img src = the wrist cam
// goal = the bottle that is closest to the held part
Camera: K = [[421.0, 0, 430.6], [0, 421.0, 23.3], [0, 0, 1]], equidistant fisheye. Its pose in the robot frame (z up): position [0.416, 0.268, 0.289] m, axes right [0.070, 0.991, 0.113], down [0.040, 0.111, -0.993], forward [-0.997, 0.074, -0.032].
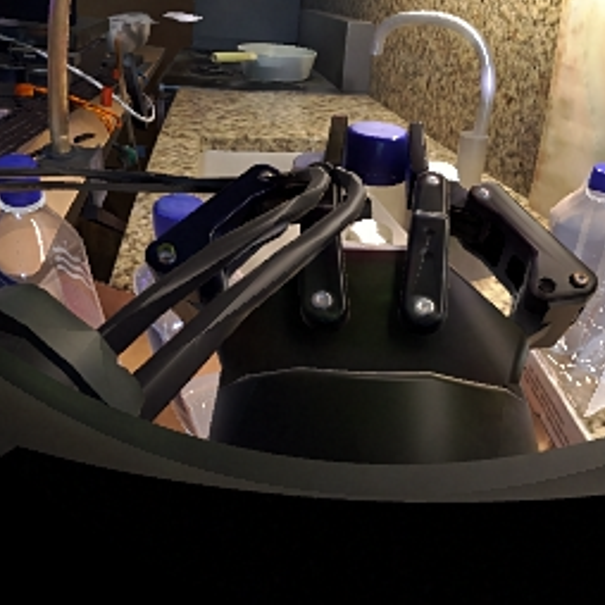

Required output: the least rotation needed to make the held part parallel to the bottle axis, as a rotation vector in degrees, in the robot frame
[0, 2, 0]
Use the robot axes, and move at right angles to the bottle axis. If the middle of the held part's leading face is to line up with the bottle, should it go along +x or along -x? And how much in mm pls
Can't tell exactly from this view: probably between 20.0 mm -x and 9.0 mm -x. I'd look again from closer, or from another side.
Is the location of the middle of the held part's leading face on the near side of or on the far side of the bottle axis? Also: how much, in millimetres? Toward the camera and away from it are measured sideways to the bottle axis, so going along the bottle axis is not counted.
Hard to tell from this view: somewhere between 16.0 mm to the near side and 6.0 mm to the near side. A closer look or another angle would help.
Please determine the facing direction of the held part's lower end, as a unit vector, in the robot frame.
[0.04, 0.00, -1.00]
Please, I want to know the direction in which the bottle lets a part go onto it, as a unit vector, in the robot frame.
[0.00, 0.00, -1.00]
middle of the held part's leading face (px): (374, 174)
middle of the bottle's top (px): (369, 231)
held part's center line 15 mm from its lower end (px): (377, 143)
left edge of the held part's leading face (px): (341, 171)
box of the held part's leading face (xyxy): [341, 163, 406, 187]
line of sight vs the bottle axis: 59.2°
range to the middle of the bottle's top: 22.0 cm
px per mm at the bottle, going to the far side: 1.0
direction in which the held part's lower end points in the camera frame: [-0.11, 0.99, -0.01]
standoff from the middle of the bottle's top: 37.1 mm
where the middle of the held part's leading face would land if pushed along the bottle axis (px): (368, 243)
